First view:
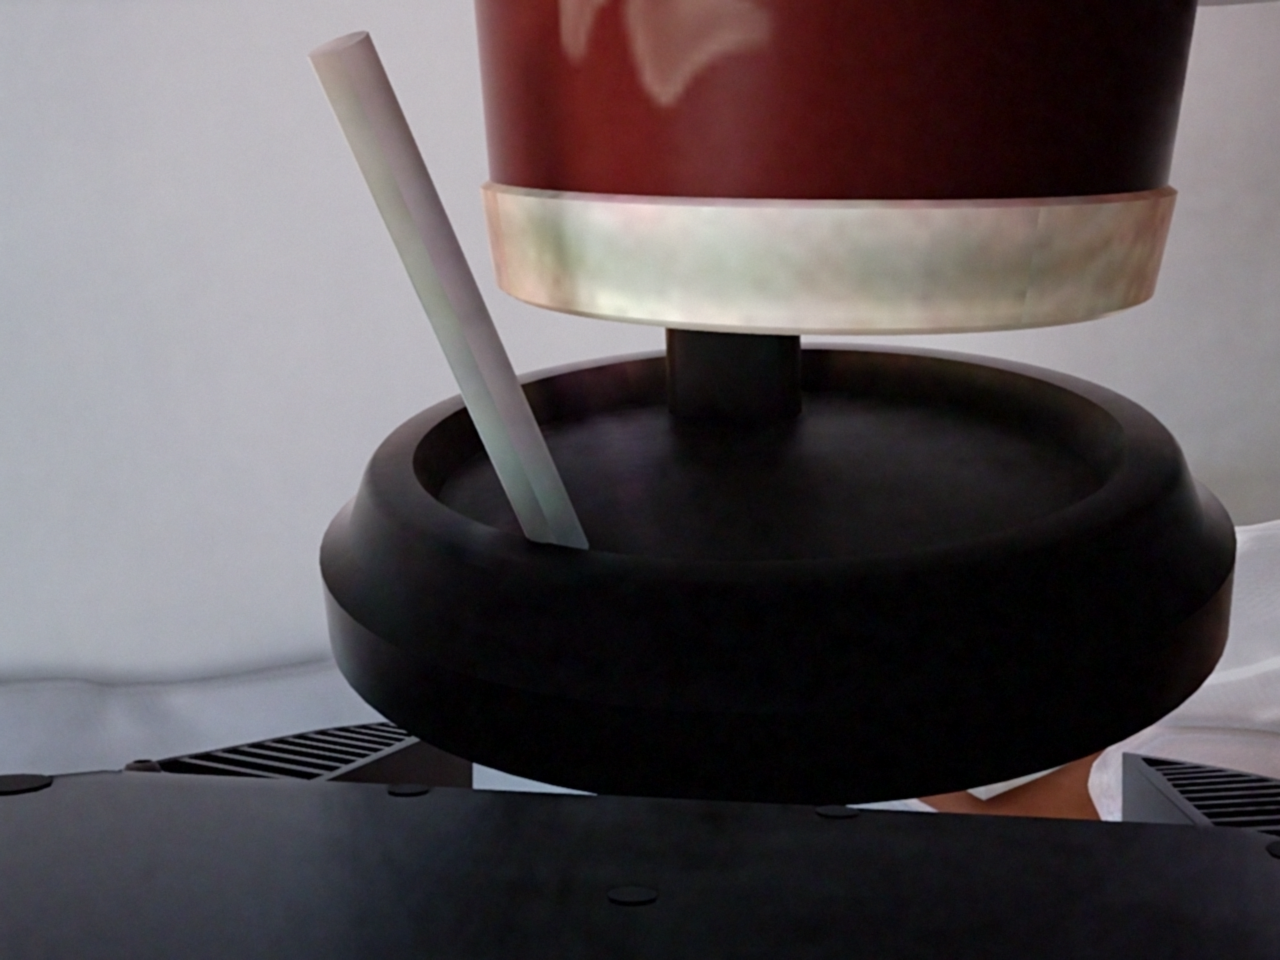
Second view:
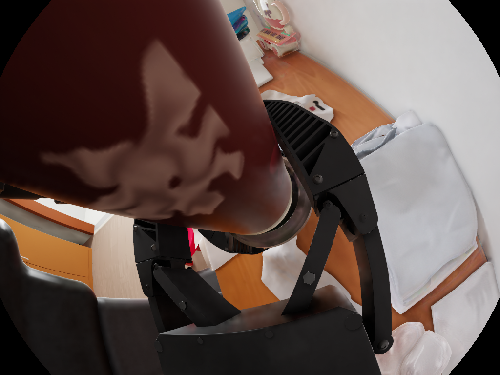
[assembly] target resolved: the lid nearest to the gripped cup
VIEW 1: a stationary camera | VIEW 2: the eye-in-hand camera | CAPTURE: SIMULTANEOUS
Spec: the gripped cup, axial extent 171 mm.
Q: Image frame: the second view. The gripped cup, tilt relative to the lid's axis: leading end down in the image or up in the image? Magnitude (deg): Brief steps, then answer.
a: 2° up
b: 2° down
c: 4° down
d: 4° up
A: Leading end at (253, 195)
50 mm back along its center line: (223, 171)
If it were straight, that would be at (219, 166)
The difference has a component of 5.5 px down in the image
At about 1.47 px/mm, that's 5.5 / 1.47 = 3.7 mm
Its back end leans asin(3.7 / 50) = 4° that way, so its leading end points up in the image
Answer: d
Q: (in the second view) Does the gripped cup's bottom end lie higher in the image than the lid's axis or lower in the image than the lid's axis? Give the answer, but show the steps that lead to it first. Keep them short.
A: Leading end at (253, 195), lid at (260, 194)
Gap along the axis ≈ 14.9 mm
Pushed straight in, it lands at (260, 201)
Its miss has a component of 6.3 px down in the image
Scale that way ≈ 1.05 px/mm
Offset = 6.3 / 1.05 = 6.0 mm
Answer: lower
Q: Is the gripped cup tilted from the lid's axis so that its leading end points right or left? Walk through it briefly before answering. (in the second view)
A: Leading end at (253, 195)
50 mm back along its center line: (223, 171)
If it were straight, that would be at (219, 166)
The difference has a component of 4.1 px right
At about 1.48 px/mm, that's 4.1 / 1.48 = 2.8 mm
Its back end leans asin(2.8 / 50) = 3° that way, so its leading end points left
Answer: left
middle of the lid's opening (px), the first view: (761, 434)
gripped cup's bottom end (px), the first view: (815, 286)
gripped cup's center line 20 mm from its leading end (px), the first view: (822, 78)
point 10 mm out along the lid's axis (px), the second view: (256, 190)
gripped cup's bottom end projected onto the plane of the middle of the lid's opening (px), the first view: (816, 427)
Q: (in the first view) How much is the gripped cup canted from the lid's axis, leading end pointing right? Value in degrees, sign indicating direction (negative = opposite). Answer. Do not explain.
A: -3
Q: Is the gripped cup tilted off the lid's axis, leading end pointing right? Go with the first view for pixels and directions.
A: no
